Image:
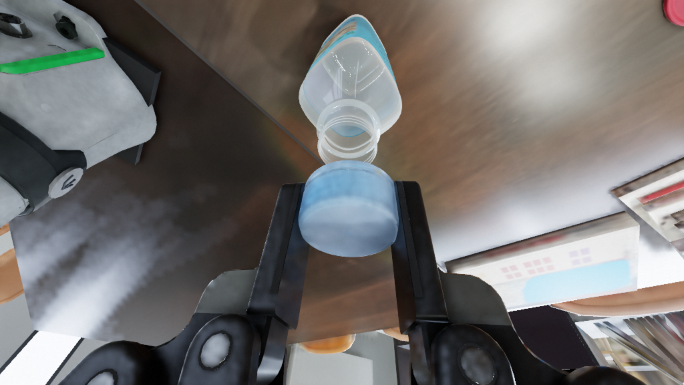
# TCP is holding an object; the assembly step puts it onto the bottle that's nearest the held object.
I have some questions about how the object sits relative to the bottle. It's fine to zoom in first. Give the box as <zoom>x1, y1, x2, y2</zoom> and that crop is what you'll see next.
<zoom>260, 80, 440, 260</zoom>
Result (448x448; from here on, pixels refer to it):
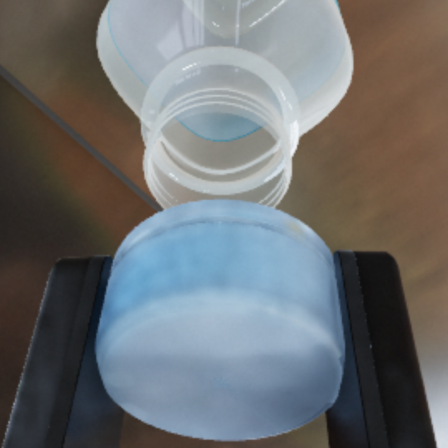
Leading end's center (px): (224, 286)
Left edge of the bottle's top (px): (142, 170)
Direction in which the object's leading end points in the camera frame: [0.06, -0.72, 0.69]
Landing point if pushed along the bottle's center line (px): (229, 163)
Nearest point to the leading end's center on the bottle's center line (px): (208, 298)
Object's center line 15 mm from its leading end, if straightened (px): (219, 377)
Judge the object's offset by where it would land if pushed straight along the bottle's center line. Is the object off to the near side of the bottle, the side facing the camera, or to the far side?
near
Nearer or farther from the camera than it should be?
nearer
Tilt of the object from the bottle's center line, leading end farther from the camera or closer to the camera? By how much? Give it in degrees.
Closer, 1°
